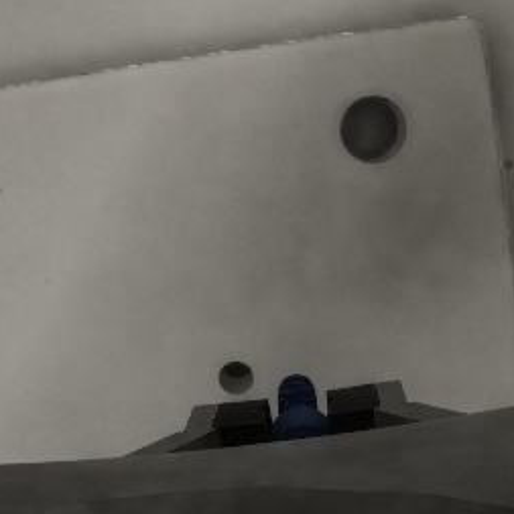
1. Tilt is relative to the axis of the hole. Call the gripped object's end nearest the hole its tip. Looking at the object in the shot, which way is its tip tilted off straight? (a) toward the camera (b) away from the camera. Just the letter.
a
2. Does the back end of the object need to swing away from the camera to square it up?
No
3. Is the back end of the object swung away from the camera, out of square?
Yes
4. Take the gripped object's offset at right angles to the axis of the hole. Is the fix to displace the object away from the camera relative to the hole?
Yes
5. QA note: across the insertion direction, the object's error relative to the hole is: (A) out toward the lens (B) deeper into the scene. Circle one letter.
A
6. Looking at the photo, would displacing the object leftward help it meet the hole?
Yes
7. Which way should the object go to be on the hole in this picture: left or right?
left
